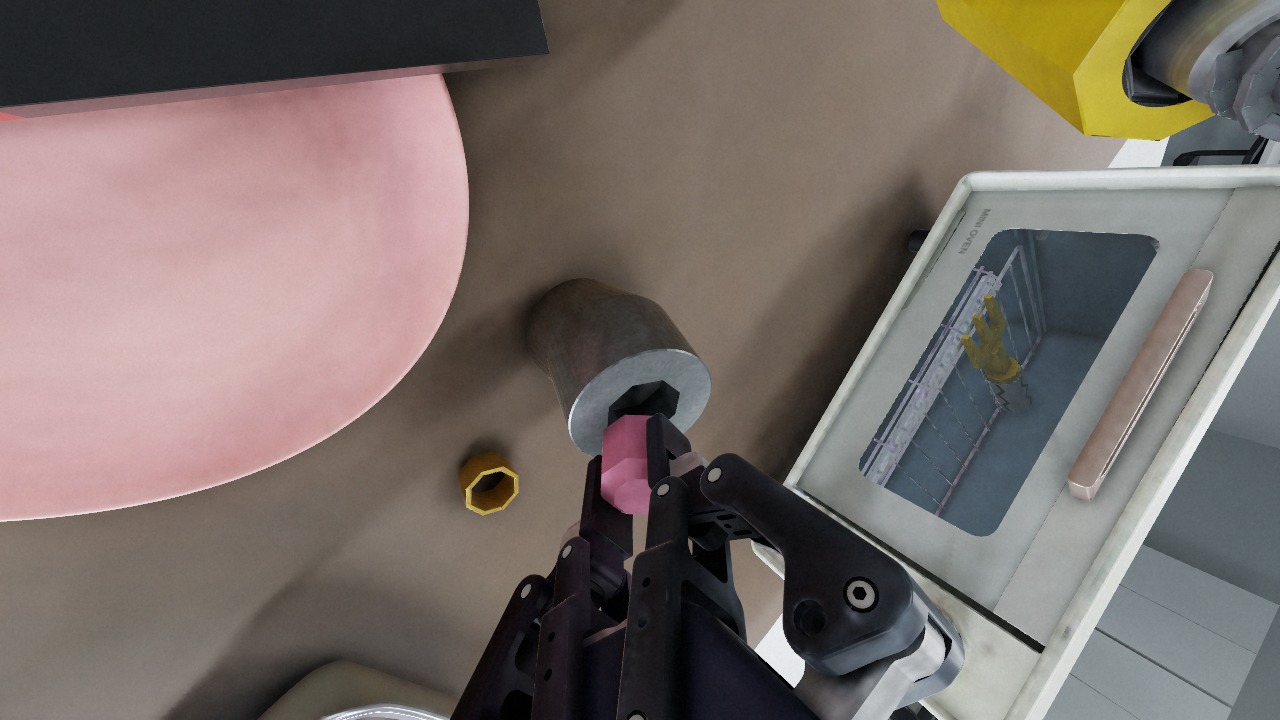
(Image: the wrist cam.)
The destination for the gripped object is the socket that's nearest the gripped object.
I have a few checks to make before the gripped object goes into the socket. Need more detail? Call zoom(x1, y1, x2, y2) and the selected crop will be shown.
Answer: zoom(520, 350, 690, 520)
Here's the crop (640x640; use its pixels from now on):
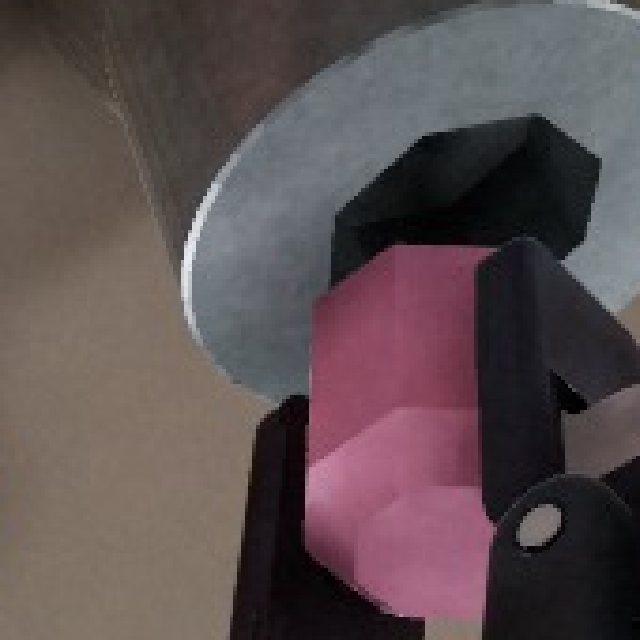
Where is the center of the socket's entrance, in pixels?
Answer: [466, 228]
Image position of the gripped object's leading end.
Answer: [437, 343]
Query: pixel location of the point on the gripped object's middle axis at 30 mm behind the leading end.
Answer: [450, 554]
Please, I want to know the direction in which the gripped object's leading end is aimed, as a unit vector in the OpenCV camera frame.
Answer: [-0.05, -0.51, 0.86]
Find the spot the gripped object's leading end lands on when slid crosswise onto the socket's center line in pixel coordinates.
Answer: [490, 275]
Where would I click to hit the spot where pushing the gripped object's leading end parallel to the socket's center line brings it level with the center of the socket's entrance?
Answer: [415, 295]
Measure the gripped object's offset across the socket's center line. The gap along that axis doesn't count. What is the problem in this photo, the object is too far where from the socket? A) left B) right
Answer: A
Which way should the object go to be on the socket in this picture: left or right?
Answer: right
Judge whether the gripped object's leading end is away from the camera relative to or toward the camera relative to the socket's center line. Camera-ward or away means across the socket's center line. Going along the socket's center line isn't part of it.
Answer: Away
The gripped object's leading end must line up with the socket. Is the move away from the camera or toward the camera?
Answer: Toward
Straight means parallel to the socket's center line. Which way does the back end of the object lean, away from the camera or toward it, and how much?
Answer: Toward the camera, 16 degrees.
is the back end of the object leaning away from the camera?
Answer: no
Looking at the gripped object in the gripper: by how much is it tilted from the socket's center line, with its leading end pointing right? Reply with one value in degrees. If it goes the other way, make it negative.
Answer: 14
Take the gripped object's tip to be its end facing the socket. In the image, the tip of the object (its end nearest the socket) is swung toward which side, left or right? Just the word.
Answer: right
